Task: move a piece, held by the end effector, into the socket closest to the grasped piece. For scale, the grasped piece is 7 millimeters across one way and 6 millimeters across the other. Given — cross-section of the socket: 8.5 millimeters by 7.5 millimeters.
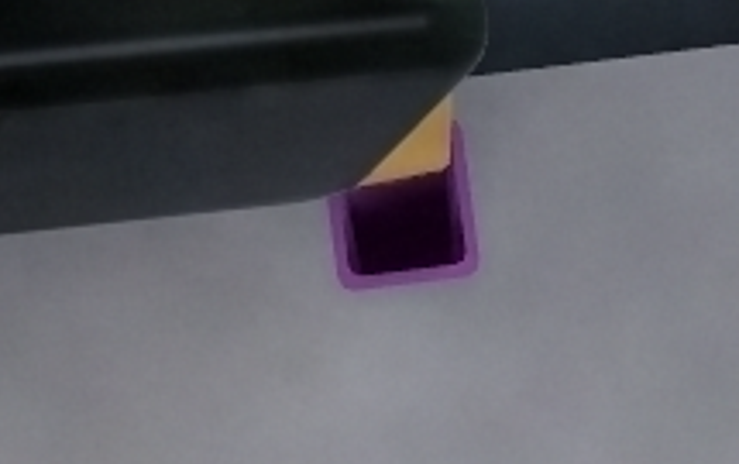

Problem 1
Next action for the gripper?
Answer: Twist the piece 5° clockwise, as seen from its top. Then push it straight in.
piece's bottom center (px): (385, 116)
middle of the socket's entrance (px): (400, 204)
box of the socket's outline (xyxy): [332, 131, 467, 277]
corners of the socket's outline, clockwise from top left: (332, 145), (450, 131), (467, 262), (349, 277)
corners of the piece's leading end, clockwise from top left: (317, 64), (425, 43), (452, 167), (344, 189)
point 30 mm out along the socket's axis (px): (383, 57)
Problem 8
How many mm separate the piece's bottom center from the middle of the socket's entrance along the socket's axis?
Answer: Can't tell exactly from nearly end-on: roughly 17 to 33 mm. A look from the side would help.
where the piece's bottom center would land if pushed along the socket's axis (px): (395, 203)
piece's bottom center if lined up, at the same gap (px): (390, 116)
